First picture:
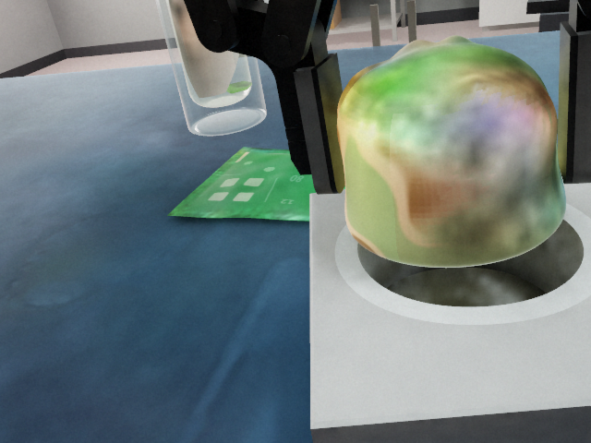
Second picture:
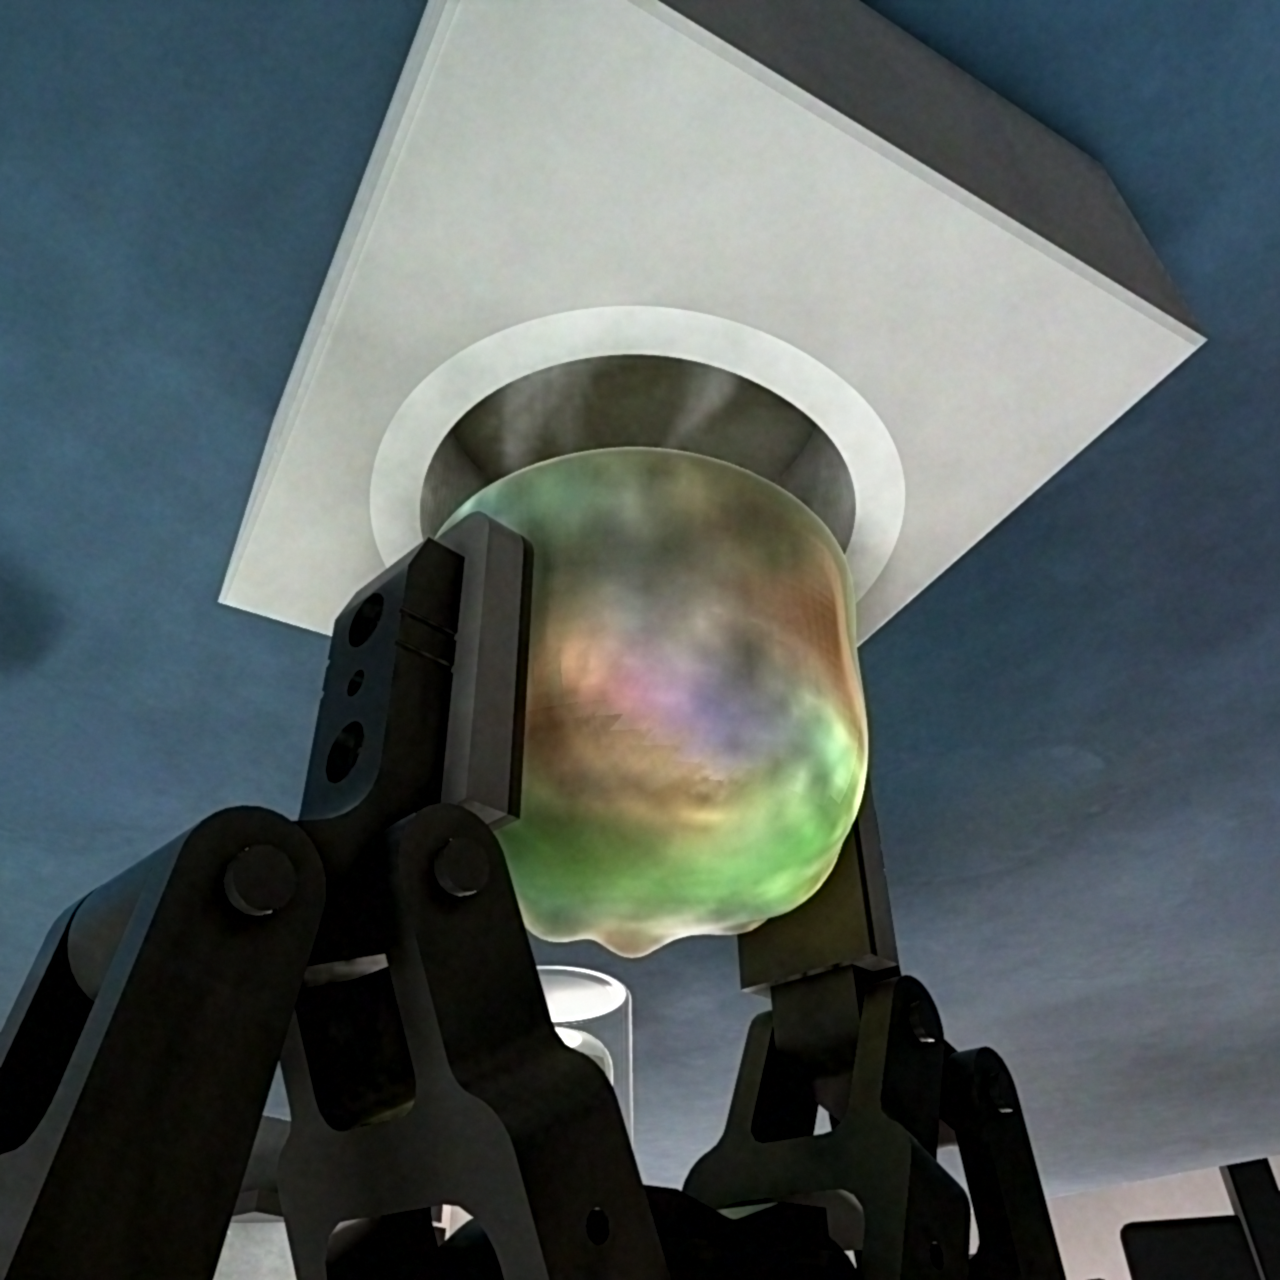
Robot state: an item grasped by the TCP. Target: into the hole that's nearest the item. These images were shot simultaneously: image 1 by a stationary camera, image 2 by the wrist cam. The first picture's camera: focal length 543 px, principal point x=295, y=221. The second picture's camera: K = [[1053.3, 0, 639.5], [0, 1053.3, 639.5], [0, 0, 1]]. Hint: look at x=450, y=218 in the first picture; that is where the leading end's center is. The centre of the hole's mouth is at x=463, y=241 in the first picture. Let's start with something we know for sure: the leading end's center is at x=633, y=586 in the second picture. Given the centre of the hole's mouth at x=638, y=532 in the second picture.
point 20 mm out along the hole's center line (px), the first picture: x=464, y=180
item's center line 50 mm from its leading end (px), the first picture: x=439, y=48
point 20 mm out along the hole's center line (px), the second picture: x=641, y=638
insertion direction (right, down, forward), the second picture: [-0.02, -0.78, 0.63]
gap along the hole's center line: 4.9 mm
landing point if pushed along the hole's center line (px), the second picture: x=633, y=562
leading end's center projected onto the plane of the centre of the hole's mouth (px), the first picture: x=450, y=232
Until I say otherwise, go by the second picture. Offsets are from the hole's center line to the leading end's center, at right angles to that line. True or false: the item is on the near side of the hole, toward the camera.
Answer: False
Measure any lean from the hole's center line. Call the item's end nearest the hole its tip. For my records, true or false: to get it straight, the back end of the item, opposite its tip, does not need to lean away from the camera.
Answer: True
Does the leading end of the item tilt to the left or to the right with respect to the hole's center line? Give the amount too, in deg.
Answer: 0°
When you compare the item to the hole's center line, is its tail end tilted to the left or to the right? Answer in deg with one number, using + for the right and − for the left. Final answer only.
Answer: 0
